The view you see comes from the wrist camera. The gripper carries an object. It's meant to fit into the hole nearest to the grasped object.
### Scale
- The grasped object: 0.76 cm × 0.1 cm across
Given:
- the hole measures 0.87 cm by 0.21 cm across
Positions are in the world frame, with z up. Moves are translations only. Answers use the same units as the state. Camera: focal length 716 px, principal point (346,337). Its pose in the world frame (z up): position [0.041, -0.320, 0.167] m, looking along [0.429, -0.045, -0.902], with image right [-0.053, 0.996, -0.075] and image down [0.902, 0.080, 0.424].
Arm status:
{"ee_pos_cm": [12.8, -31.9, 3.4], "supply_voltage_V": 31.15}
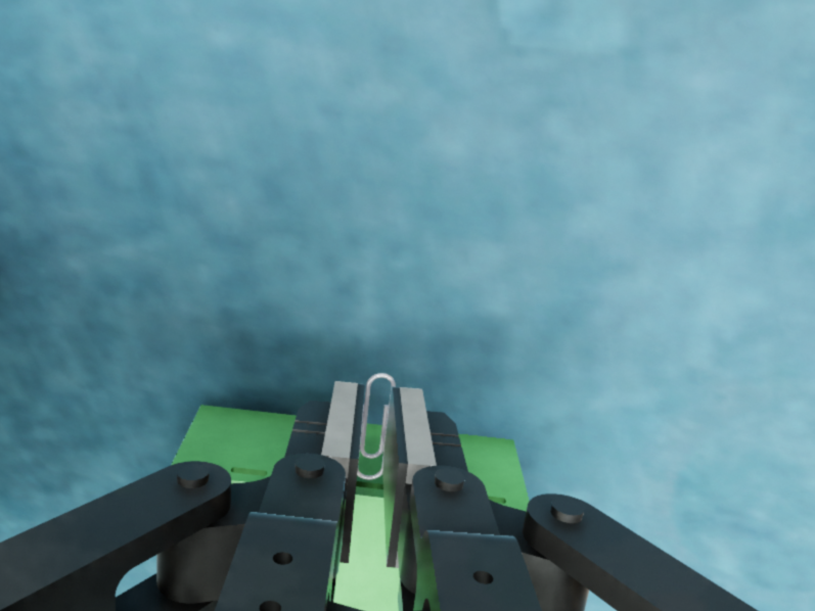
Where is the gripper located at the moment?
[12.8, -31.9, 3.4]
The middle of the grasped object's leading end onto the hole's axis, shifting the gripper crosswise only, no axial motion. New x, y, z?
[12.8, -31.9, 3.4]
